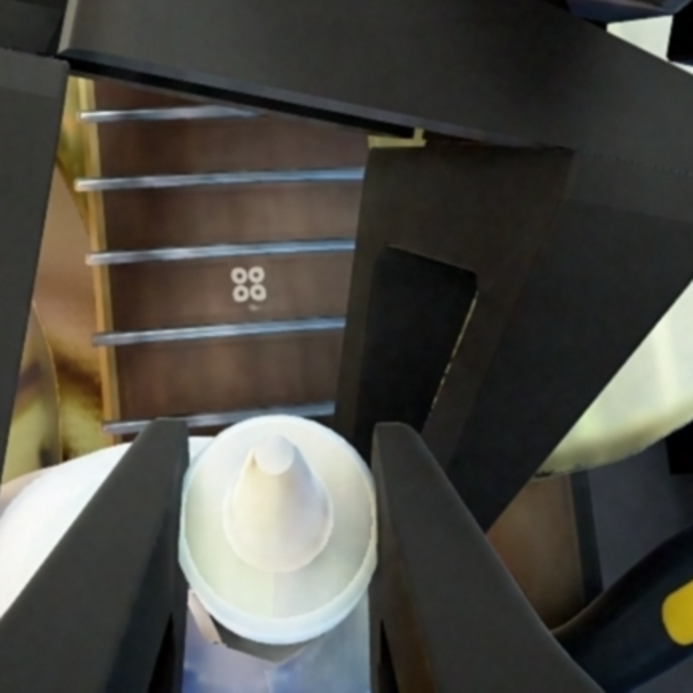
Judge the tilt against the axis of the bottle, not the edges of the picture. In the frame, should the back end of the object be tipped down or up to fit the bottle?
down
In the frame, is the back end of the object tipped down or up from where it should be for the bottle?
up
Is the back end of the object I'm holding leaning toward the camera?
Yes.
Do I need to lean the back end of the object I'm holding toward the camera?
No.
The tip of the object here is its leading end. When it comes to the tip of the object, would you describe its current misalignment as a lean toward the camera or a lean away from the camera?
Away
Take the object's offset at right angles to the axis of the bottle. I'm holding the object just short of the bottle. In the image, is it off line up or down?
up
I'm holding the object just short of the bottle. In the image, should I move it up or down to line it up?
down
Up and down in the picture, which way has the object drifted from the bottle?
Up
